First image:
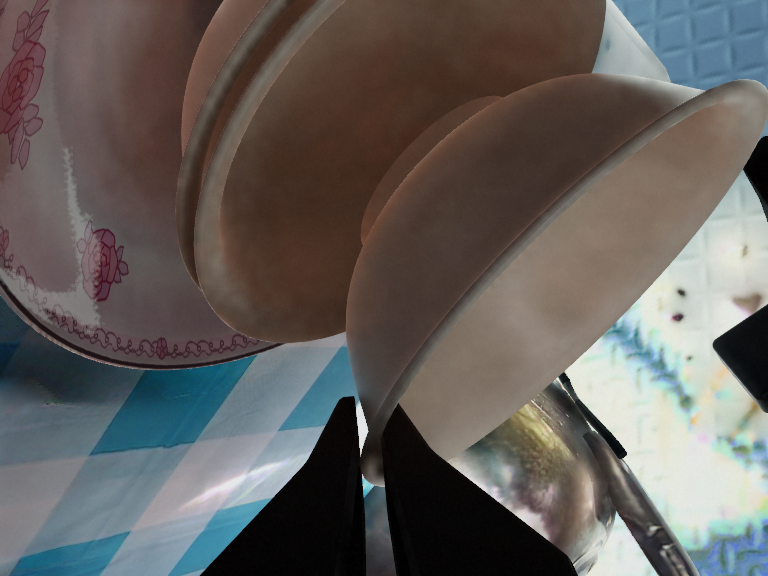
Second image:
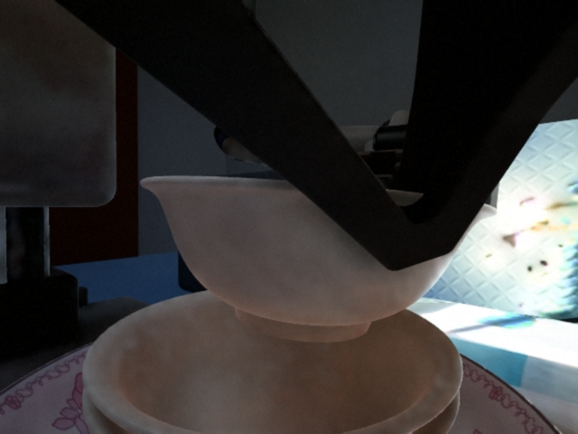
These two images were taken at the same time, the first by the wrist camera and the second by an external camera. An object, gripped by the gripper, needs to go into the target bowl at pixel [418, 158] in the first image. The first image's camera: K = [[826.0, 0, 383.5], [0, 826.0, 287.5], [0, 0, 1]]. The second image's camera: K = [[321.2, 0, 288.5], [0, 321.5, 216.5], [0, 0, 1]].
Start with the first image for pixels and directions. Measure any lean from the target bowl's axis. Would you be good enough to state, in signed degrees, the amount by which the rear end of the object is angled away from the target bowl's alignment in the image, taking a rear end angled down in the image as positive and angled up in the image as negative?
+1.9°
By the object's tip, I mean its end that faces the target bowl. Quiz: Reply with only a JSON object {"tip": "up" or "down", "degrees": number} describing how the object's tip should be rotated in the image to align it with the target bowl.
{"tip": "down", "degrees": 1.9}
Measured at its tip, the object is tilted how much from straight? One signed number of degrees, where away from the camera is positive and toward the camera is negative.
-4.2°
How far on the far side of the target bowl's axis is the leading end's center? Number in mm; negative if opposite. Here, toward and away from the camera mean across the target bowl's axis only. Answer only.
10.7
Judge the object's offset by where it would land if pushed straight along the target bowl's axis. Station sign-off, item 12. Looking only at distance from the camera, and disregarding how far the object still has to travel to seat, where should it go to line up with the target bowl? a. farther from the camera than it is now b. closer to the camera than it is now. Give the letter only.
b
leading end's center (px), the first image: [440, 180]
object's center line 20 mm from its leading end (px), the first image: [498, 236]
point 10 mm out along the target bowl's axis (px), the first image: [447, 184]
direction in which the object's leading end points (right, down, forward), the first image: [-0.63, -0.68, 0.37]
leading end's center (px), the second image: [301, 315]
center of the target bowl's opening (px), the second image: [278, 328]
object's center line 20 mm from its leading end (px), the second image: [306, 261]
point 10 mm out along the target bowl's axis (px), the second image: [278, 299]
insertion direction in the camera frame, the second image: [-0.01, 1.00, 0.03]
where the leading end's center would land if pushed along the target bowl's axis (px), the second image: [301, 321]
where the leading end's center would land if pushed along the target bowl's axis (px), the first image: [434, 175]
